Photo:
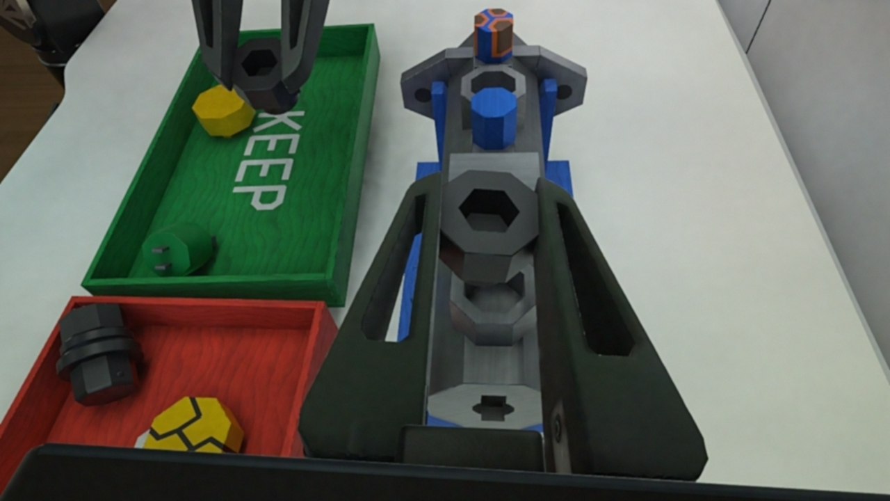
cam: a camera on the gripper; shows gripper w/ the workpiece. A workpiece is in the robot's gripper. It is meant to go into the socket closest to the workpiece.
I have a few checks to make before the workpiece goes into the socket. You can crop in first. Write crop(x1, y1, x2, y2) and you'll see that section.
crop(390, 190, 570, 370)
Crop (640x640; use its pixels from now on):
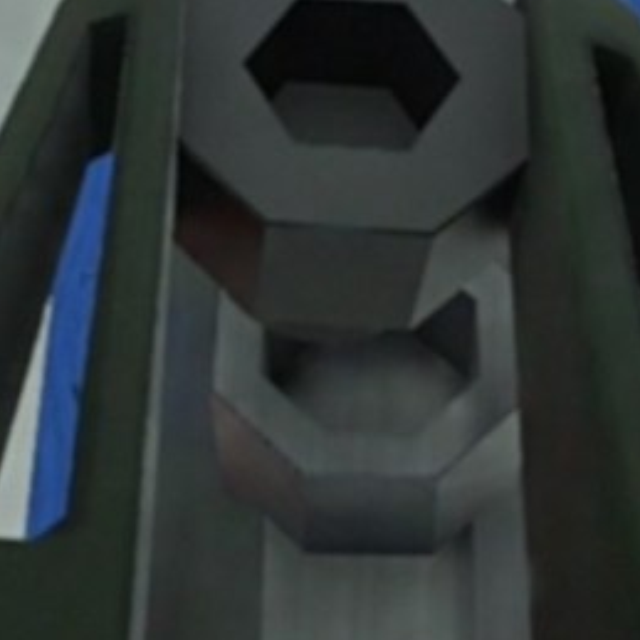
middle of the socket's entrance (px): [369, 336]
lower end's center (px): [320, 247]
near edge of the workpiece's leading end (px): [319, 344]
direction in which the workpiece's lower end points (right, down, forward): [-0.04, 0.56, 0.83]

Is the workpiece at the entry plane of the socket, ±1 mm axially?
no
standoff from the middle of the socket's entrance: 17.6 mm
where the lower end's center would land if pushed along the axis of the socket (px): [322, 368]

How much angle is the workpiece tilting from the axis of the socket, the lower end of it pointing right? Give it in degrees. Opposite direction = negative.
-6

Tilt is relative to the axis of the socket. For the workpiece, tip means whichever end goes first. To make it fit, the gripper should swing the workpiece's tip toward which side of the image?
Right

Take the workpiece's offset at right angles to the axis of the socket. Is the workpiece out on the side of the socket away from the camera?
No

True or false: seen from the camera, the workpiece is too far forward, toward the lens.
True

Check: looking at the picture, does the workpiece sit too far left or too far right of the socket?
Too far left

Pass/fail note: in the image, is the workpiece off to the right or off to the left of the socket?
Off to the left
